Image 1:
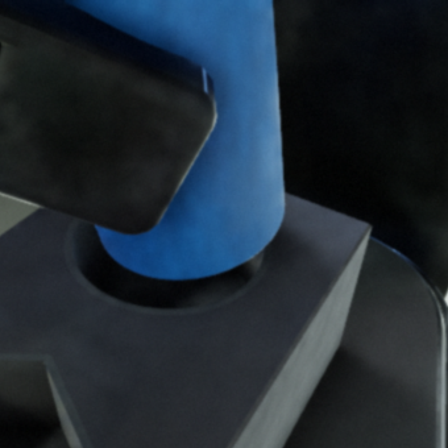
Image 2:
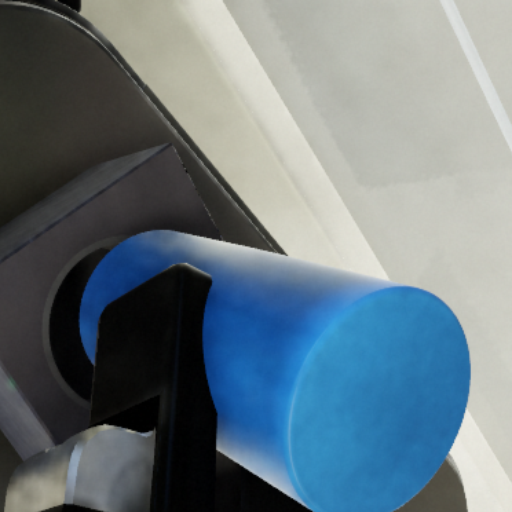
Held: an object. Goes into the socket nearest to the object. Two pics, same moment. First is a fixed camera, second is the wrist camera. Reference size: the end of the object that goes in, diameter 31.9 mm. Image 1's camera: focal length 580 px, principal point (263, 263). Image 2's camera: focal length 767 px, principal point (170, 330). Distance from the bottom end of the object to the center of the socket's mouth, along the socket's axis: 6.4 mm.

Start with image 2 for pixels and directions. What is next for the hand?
Swing the object's back end 11° toward the top of the picture, pivoting on its leading end. Move the object 3 mm toward the bottom of the picture and 2 mm toward the viewer. Then push it straight in.
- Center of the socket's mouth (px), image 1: (170, 239)
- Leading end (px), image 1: (192, 213)
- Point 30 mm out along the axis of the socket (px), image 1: (165, 77)
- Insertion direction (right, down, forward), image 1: [-0.09, 0.73, 0.67]
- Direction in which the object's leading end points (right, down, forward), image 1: [0.09, 0.69, 0.72]
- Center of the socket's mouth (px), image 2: (128, 326)
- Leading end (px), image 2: (154, 310)
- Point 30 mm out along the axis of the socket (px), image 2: (216, 334)
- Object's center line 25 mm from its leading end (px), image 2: (227, 343)
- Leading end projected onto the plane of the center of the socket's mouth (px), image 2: (137, 310)
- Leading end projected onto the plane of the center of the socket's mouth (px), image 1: (192, 242)
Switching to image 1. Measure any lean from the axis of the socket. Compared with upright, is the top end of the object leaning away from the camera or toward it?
toward
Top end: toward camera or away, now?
toward
